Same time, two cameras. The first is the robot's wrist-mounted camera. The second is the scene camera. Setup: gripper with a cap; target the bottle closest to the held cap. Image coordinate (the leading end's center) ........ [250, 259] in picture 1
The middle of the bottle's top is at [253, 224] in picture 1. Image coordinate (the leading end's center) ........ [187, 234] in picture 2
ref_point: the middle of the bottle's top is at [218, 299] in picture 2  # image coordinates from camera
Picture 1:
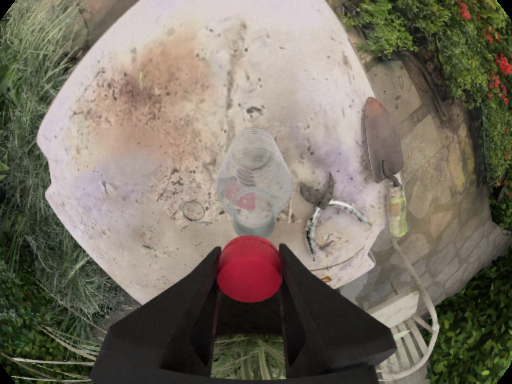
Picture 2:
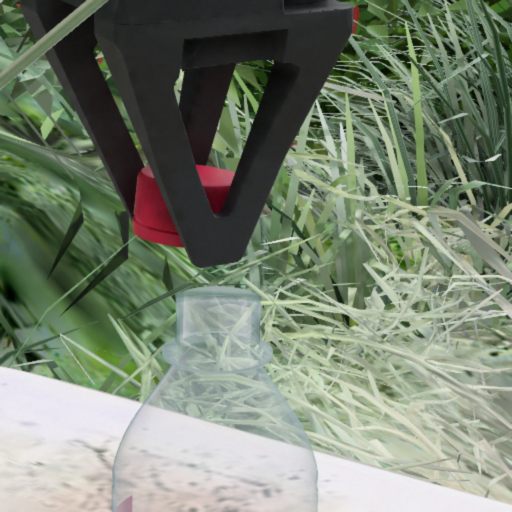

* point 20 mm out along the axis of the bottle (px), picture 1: [253, 246]
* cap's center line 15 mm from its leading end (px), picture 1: [249, 278]
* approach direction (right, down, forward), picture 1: [-0.01, -0.43, 0.90]
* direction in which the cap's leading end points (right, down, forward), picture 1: [0.00, -0.35, 0.94]
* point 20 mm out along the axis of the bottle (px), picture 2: [219, 234]
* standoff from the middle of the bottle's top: 20.4 mm
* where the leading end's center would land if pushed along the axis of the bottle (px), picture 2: [186, 301]
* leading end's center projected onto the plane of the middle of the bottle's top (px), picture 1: [250, 237]
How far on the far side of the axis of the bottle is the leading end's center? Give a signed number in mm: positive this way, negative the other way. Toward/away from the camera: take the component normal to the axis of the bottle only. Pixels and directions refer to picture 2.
-2.0
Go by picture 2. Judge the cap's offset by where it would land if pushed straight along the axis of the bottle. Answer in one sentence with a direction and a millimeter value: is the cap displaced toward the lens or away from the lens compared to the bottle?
It is displaced 2.0 mm toward the lens.
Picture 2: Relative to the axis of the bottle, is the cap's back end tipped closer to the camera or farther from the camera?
farther
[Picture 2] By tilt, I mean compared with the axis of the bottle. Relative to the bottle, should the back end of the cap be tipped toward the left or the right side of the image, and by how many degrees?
Toward the left side, 4 degrees
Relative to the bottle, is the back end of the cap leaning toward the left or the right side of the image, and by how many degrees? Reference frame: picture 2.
Toward the right side, 4 degrees
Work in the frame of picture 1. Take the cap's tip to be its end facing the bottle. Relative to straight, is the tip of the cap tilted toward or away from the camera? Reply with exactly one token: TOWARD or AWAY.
AWAY
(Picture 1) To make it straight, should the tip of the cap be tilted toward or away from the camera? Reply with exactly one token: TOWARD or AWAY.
TOWARD
